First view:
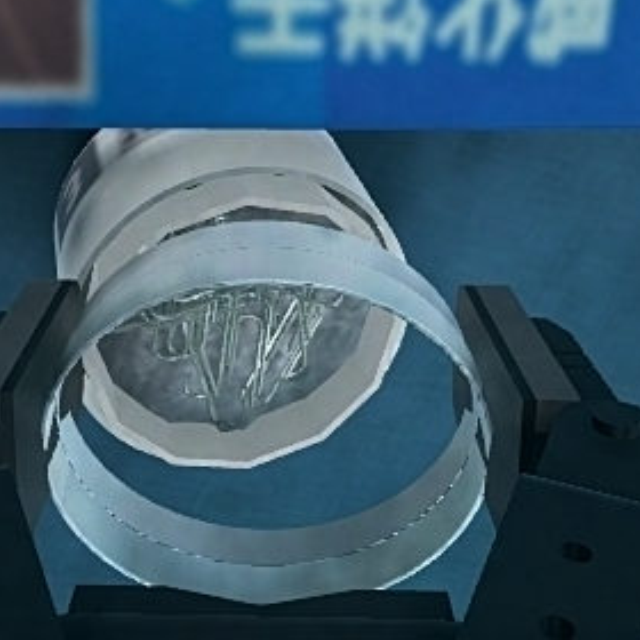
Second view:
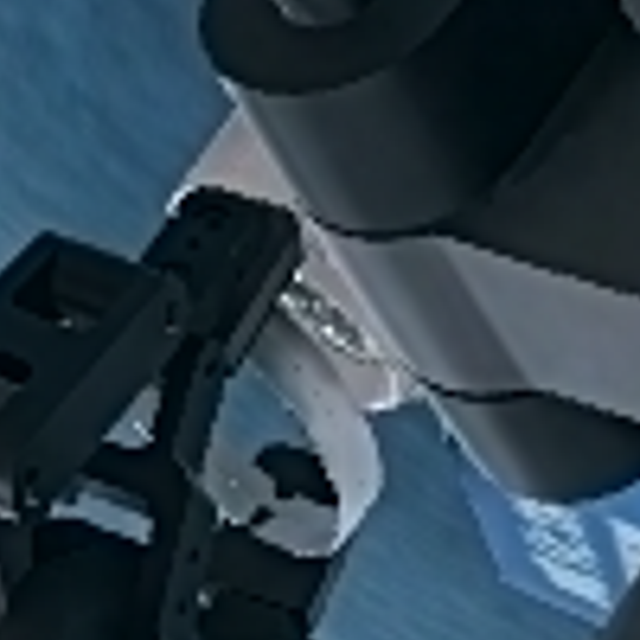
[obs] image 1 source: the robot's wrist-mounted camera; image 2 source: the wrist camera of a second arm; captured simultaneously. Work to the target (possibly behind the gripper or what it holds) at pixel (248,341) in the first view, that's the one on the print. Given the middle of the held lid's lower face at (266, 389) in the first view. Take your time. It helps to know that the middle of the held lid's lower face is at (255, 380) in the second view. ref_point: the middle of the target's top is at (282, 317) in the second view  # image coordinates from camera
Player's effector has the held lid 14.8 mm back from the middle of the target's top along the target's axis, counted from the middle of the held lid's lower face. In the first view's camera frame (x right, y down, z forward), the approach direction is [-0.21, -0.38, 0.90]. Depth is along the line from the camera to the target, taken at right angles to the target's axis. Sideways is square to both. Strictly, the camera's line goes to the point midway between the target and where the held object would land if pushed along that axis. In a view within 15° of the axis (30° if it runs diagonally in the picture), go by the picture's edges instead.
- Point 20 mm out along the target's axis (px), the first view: (279, 428)
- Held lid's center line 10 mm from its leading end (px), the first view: (266, 443)
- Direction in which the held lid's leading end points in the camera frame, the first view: [0.02, -0.45, 0.89]
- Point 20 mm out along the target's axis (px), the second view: (231, 397)
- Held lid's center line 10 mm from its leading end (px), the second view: (223, 410)
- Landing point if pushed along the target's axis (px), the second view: (293, 321)
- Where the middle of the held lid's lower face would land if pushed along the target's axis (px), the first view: (244, 327)
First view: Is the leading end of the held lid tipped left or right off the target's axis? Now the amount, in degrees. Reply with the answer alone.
Right, 14 degrees
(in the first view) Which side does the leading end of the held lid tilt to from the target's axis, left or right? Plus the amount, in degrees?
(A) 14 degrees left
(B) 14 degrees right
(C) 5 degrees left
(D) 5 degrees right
B
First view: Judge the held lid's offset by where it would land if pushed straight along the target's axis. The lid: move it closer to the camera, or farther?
Farther
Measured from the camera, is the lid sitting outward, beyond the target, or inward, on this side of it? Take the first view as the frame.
Inward
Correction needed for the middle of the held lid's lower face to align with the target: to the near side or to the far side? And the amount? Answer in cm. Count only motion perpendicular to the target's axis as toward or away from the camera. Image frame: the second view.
Far side, 0.20 cm
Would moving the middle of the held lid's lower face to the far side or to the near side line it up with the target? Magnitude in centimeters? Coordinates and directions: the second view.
Far side, 0.20 cm
